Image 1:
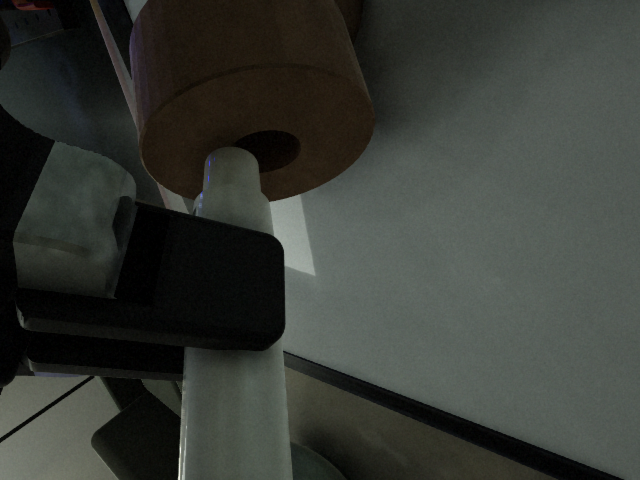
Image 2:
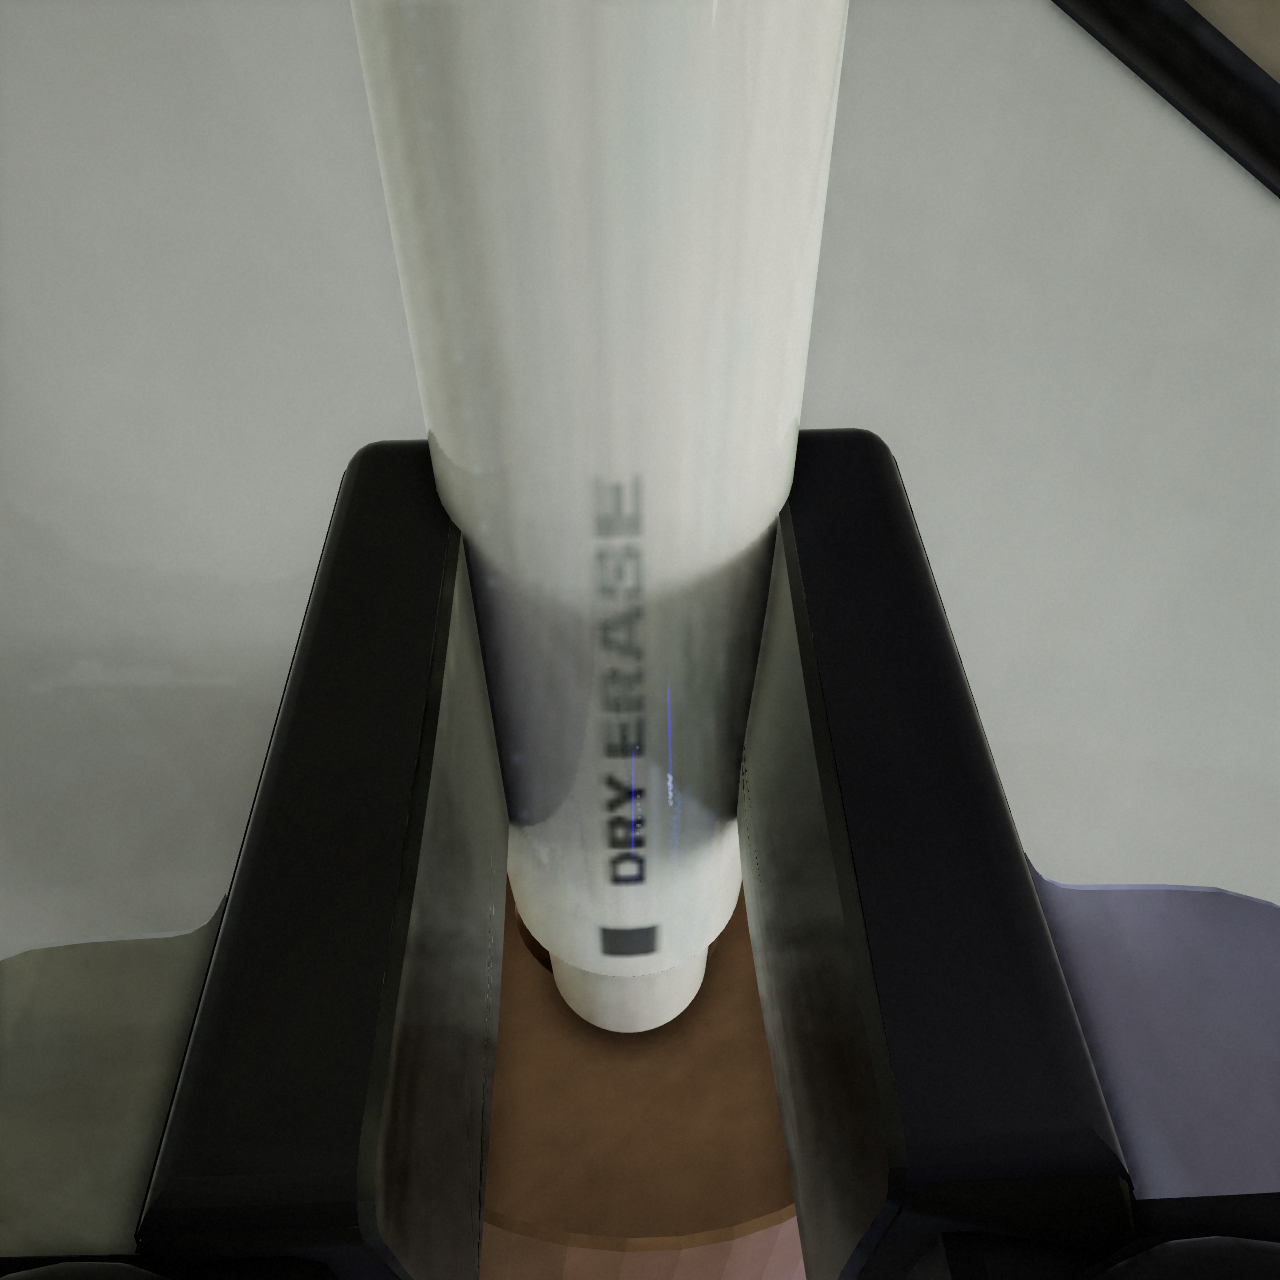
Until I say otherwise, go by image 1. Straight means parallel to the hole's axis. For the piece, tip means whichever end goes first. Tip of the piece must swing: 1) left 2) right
1
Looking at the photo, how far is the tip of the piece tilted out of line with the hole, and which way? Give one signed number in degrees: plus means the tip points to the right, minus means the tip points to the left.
6°
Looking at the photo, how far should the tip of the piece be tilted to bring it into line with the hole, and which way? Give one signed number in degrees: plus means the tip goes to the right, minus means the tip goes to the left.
-6°
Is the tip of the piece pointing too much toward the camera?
No
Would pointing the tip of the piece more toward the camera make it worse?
No
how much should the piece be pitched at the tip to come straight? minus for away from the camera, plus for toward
+13°
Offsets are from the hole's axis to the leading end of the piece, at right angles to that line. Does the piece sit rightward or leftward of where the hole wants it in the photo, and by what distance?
Leftward, 8.8 mm
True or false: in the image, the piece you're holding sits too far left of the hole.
True
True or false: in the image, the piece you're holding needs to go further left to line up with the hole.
False
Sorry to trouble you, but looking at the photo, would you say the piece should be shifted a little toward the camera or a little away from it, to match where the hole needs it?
away
